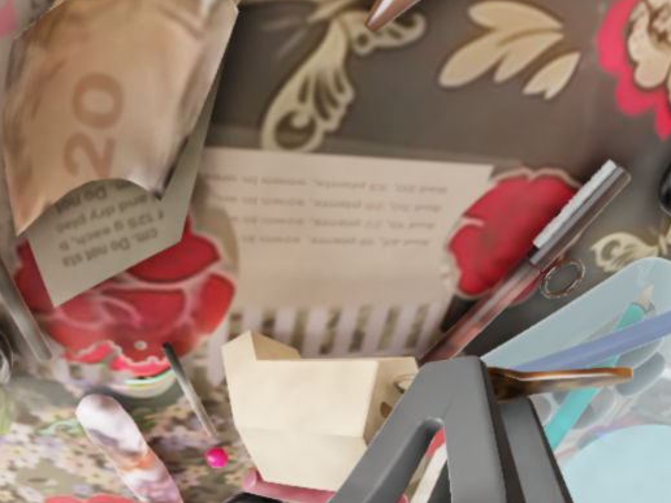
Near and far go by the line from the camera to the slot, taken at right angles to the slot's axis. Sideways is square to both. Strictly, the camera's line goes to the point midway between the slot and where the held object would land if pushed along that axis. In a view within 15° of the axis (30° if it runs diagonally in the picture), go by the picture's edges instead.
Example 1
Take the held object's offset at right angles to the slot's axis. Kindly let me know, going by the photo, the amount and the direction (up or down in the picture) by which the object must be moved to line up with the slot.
Down, 9 mm
